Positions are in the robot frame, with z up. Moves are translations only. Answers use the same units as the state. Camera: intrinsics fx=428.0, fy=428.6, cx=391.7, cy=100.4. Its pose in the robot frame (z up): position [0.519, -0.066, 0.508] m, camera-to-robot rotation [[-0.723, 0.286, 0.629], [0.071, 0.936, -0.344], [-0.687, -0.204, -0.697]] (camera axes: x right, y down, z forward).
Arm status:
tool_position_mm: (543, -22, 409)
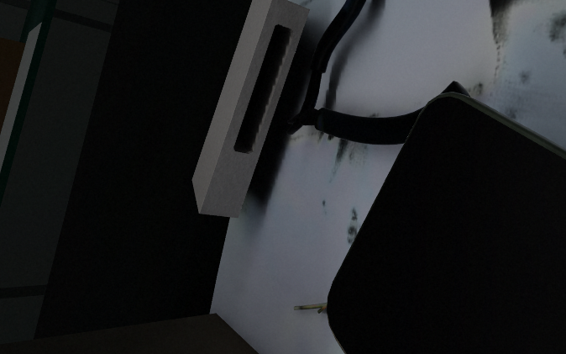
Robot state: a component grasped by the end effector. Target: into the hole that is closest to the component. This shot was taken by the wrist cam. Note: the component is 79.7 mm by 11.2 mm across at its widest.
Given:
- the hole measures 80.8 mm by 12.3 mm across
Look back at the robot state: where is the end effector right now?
(543, -22, 409)
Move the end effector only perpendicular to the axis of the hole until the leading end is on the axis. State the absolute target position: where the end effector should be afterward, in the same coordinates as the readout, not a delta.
(543, -23, 411)
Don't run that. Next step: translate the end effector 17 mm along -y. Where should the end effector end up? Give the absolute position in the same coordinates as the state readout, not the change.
(543, -39, 409)
